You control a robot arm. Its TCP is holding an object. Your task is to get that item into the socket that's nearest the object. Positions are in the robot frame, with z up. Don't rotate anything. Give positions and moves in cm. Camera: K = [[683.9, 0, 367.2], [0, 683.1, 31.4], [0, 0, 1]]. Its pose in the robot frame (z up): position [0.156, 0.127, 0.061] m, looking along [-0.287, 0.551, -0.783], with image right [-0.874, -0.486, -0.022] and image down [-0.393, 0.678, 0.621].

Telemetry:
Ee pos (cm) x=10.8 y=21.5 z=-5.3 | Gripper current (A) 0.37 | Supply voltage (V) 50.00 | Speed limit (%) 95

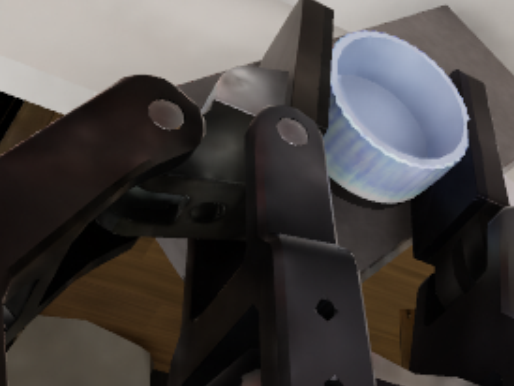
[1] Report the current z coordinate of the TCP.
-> -5.3 cm
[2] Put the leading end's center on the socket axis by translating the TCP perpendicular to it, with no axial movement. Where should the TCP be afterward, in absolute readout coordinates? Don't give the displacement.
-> x=10.2 y=21.5 z=-6.5
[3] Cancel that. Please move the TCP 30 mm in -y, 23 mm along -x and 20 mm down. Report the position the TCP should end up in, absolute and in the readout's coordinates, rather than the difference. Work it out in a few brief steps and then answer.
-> Now at x=10.8 y=21.5 z=-5.3
Move by x=-2.3 y=-3.0 z=-2.0
x: 10.8 - 2.3 = 8.5
y: 21.5 - 3.0 = 18.5
z: -5.3 - 2.0 = -7.3
=> x=8.5 y=18.5 z=-7.3
